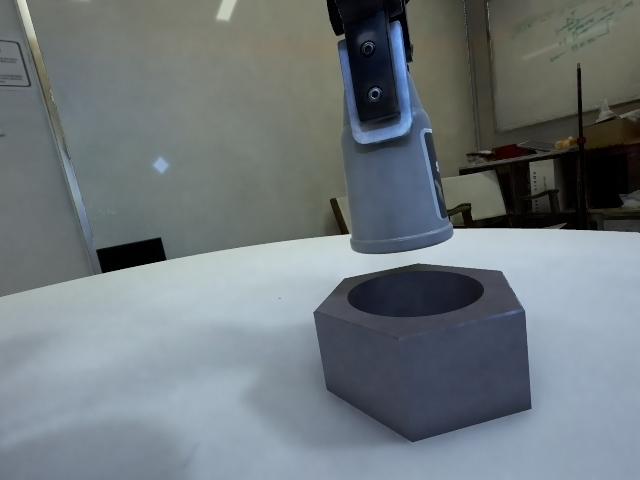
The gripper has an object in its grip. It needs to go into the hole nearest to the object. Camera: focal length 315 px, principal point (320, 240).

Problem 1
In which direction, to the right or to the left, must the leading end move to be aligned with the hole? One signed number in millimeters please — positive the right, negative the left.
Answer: 1.9
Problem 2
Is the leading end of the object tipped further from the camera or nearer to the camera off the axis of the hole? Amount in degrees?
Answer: nearer, 0.4°
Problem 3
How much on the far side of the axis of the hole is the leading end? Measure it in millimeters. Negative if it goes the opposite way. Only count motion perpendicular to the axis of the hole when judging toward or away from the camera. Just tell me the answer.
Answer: 24.6
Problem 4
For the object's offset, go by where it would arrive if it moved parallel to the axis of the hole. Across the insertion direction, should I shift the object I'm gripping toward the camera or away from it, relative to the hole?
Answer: I should shift it toward the camera.
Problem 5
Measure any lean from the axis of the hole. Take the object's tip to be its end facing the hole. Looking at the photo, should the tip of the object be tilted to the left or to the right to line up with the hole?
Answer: To the left.
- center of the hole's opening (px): (411, 289)
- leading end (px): (400, 242)
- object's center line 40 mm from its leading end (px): (386, 153)
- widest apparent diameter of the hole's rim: 136 px
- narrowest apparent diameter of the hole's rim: 46 px
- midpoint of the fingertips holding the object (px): (390, 148)
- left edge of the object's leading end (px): (351, 249)
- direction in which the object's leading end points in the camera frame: [0.19, 0.97, 0.14]
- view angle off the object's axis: 79.2°
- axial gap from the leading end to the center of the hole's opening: 14.1 mm
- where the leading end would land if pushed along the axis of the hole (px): (404, 272)
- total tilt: 1.7°
